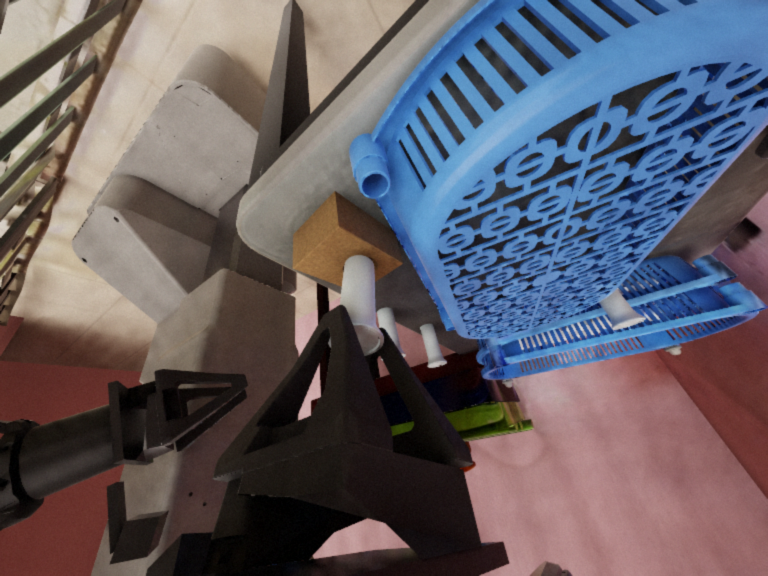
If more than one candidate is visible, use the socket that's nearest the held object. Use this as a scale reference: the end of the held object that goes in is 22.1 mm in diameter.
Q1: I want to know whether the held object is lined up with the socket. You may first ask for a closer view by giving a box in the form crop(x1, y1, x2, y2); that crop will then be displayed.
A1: crop(260, 210, 440, 390)
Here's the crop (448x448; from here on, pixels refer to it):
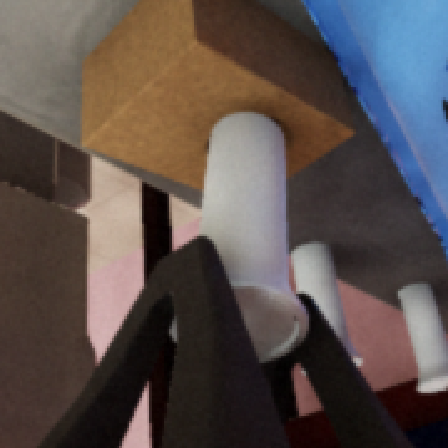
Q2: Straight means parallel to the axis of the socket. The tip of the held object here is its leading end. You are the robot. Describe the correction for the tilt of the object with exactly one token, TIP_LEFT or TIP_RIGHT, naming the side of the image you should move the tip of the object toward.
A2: TIP_LEFT
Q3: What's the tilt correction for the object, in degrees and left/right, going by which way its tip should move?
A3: 7° left
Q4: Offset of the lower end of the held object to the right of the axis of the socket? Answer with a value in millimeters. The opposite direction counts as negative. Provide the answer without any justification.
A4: -0.8
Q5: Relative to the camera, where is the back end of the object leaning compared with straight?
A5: Toward the camera
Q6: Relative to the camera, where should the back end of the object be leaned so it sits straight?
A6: Away from the camera
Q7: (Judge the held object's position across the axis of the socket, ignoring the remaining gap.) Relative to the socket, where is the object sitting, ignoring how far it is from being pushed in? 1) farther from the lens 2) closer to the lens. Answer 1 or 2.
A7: 2
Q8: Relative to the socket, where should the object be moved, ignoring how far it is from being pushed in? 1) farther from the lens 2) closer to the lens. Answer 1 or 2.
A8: 1
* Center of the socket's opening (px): (250, 145)
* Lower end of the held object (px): (247, 141)
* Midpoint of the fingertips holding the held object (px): (239, 278)
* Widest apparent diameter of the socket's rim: 90 px
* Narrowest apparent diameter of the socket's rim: 53 px
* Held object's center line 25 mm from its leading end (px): (244, 199)
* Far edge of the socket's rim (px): (254, 169)
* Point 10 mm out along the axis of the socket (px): (254, 171)
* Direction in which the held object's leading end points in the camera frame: [-0.04, -0.70, 0.72]
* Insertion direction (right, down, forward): [-0.17, -0.84, 0.51]
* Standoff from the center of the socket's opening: 4.7 mm
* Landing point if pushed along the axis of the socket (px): (245, 128)
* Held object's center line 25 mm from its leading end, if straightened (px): (258, 212)
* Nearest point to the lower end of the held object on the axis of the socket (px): (252, 157)
